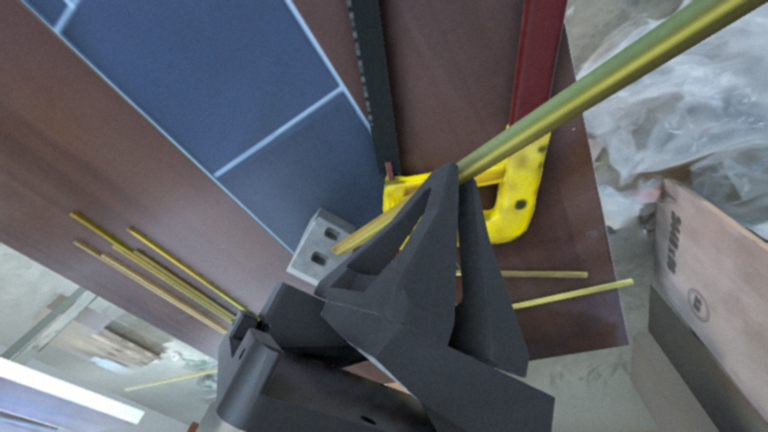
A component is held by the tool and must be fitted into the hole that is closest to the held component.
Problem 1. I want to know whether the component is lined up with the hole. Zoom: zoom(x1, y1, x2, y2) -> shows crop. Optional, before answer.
zoom(270, 190, 370, 290)
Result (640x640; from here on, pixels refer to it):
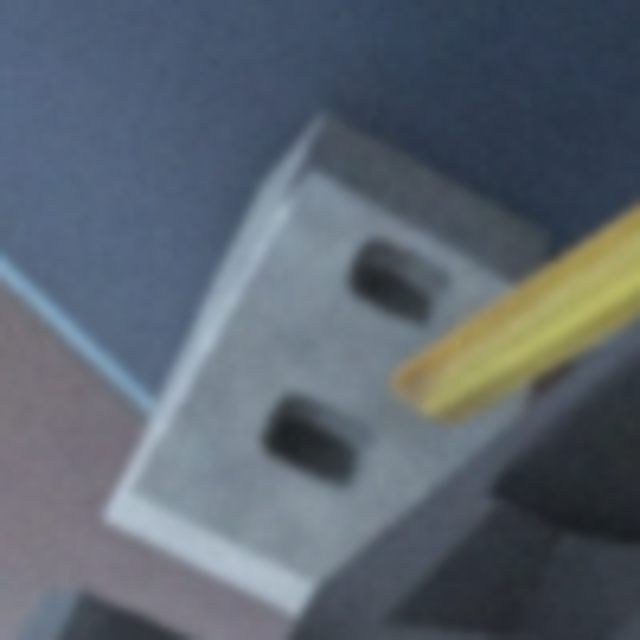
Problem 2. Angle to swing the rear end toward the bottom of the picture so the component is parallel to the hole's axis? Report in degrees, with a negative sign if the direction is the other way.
+4
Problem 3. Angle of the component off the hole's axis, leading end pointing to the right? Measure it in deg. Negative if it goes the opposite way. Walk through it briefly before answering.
Leading end at (429, 394)
30 mm back along its center line: (548, 318)
If it were straight, that would be at (514, 330)
The difference has a component of 34.5 px to the right
At about 8.55 px/mm, that's 34.5 / 8.55 = 4.0 mm
Its rear end leans asin(4.0 / 30) = 8° that way, so its leading end points to the left
Answer: -8
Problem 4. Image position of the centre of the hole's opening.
(320, 440)
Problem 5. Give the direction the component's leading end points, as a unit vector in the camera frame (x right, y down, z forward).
[-0.57, 0.38, 0.73]
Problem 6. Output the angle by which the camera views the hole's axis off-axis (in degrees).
19
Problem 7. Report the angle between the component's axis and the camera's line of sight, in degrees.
31
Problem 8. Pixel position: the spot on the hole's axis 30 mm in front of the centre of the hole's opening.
(384, 387)
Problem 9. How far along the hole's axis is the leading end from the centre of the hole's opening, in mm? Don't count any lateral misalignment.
Can't tell exactly from this far: roughly 16 to 43 mm. A closer look would settle it.
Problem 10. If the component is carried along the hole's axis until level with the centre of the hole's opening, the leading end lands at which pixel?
(354, 451)
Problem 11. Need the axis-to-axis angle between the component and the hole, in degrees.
9
